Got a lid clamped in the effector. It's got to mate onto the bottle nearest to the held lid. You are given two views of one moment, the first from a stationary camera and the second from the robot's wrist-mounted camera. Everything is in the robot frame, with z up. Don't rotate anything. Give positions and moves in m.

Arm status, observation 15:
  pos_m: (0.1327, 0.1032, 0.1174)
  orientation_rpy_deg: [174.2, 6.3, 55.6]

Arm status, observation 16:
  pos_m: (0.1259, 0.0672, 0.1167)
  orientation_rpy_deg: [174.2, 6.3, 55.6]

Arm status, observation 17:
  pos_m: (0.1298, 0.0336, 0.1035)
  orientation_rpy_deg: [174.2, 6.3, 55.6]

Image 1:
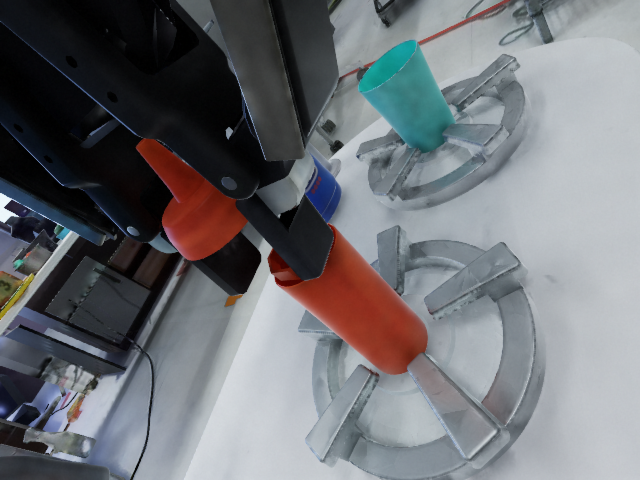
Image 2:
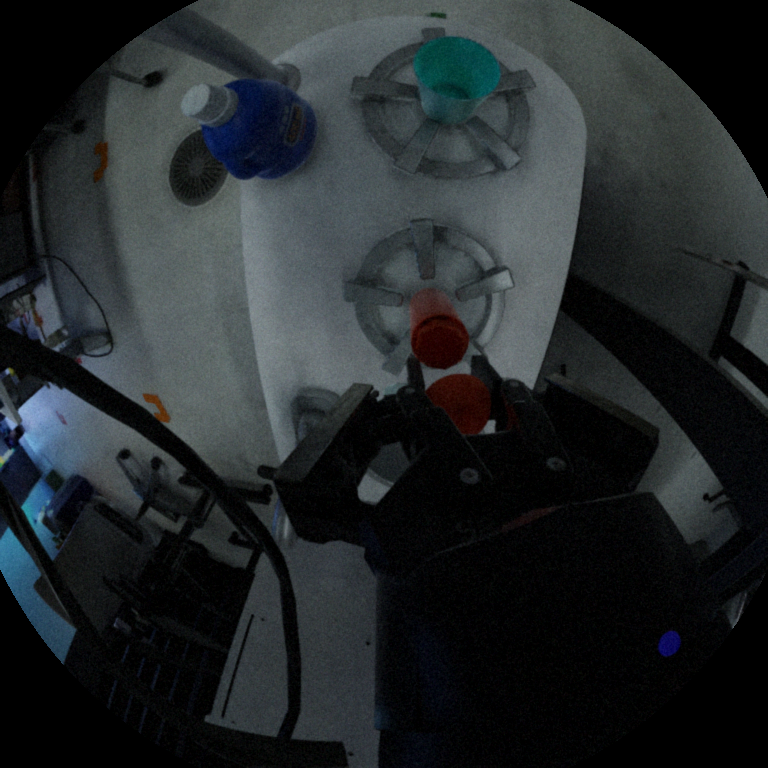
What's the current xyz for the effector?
(0.1298, 0.0336, 0.1035)
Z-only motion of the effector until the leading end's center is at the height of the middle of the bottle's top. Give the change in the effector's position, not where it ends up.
(0.0000, 0.0000, -0.0333)
